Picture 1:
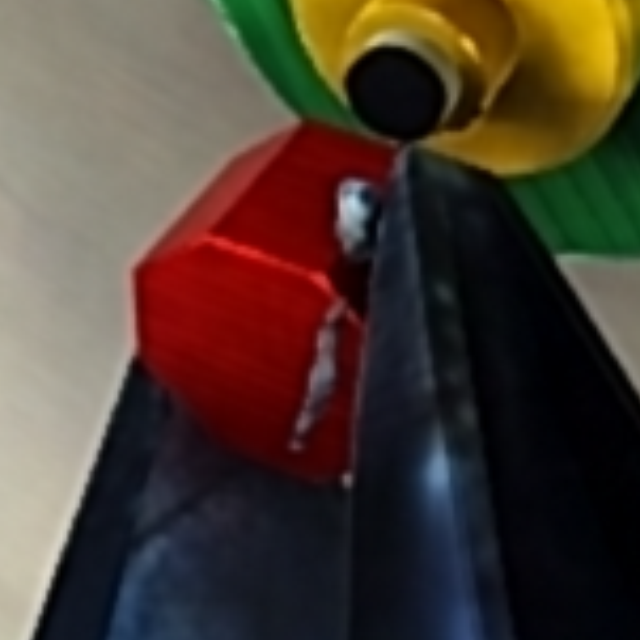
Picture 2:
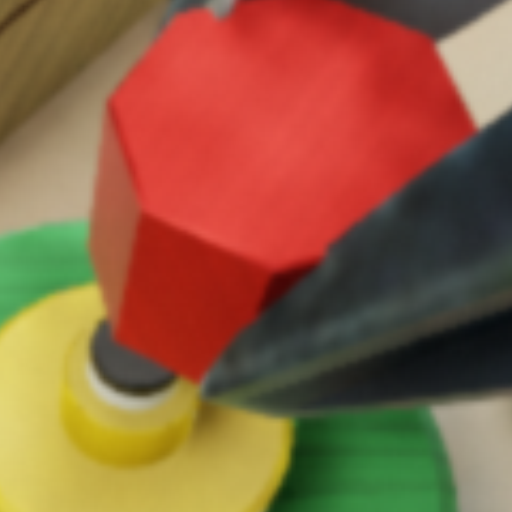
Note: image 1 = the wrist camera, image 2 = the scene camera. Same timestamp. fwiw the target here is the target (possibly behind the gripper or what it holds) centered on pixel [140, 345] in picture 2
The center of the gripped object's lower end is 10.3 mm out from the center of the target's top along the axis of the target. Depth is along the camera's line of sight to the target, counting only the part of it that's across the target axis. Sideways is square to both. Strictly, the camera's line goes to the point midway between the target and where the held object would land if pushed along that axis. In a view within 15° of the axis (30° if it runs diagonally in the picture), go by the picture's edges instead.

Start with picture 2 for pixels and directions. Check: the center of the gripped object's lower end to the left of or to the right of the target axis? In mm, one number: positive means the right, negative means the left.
+5.4

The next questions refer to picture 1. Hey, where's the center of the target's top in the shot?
(390, 100)

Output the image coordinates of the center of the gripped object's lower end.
(360, 239)

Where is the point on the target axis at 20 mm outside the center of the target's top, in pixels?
(262, 256)

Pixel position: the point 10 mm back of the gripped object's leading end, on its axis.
(295, 324)

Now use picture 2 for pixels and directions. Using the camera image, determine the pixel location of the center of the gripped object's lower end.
(236, 270)

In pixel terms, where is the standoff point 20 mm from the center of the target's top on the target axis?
(179, 174)

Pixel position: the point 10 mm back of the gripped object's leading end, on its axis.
(271, 173)

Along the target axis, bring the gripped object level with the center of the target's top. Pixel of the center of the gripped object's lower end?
(209, 348)

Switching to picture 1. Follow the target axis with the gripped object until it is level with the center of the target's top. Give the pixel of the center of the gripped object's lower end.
(420, 161)

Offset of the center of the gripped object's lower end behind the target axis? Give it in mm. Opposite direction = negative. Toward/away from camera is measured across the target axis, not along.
+3.1

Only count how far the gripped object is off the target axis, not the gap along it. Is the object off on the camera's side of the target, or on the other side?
the other side
